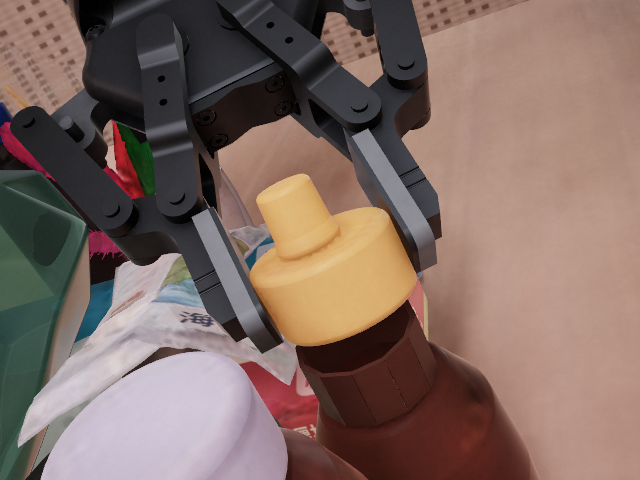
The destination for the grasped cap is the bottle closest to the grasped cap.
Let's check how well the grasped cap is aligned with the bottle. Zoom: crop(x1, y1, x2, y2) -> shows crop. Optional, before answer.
crop(220, 150, 530, 460)
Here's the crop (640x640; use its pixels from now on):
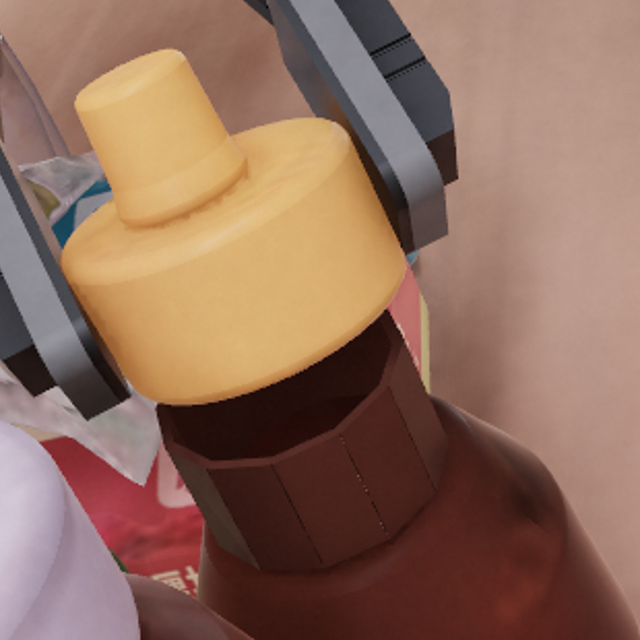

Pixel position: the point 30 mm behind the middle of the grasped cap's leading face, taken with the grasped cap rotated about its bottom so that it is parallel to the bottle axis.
[180, 139]

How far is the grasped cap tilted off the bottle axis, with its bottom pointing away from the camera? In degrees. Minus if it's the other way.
-12

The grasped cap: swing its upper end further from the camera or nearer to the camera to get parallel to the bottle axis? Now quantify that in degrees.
Nearer, 12 degrees

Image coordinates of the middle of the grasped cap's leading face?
[270, 324]

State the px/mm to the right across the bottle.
7.5

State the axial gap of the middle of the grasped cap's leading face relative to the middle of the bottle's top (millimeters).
5.7 mm

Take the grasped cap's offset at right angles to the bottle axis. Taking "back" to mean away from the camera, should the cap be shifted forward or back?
forward

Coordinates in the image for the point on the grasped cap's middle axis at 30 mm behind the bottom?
[173, 125]

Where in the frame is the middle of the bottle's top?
[276, 373]

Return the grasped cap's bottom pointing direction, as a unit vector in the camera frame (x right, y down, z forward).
[0.42, 0.87, 0.26]

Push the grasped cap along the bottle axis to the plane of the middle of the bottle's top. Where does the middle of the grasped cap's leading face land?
[285, 356]

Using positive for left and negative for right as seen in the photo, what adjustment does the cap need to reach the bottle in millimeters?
+2.1 mm

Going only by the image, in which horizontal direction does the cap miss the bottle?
Rightward
